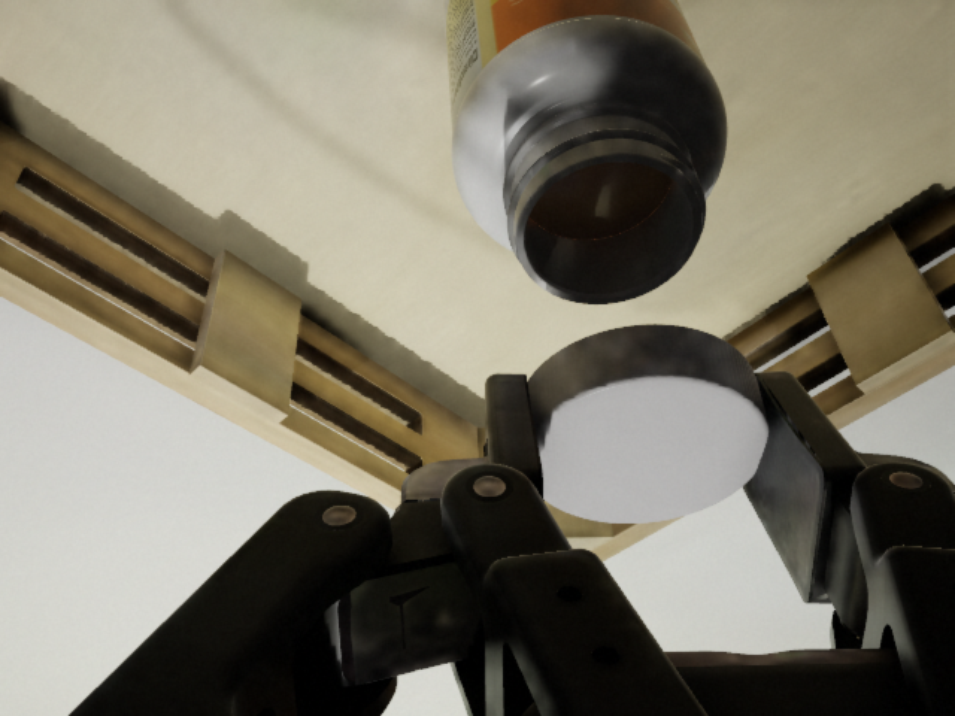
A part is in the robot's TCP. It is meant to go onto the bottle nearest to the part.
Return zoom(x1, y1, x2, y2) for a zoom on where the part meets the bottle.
zoom(270, 50, 860, 640)
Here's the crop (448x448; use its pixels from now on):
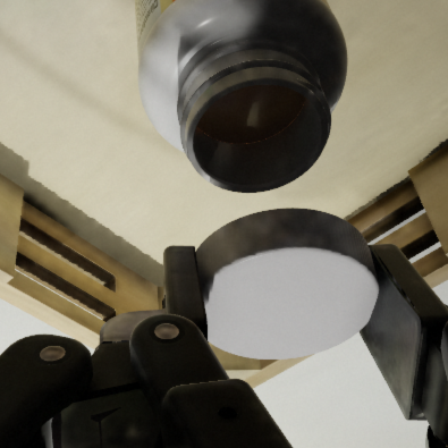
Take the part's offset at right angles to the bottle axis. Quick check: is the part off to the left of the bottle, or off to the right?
It's off to the left.
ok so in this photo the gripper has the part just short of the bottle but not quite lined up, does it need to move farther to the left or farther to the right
farther to the right
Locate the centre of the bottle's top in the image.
(257, 140)
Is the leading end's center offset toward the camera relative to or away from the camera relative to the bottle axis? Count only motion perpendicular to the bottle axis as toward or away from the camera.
Away
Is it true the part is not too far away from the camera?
No
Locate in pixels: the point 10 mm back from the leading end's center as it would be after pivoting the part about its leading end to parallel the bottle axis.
(286, 304)
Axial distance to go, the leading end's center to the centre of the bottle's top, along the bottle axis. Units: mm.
32.8 mm
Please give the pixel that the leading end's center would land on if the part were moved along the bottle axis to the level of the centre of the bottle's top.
(257, 176)
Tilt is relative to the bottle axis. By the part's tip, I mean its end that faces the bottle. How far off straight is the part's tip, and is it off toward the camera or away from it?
3°, toward the camera
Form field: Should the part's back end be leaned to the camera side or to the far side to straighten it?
The back end should be leaned 3° to the camera side.
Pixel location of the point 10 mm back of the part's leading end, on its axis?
(284, 306)
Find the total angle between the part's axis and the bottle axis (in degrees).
4
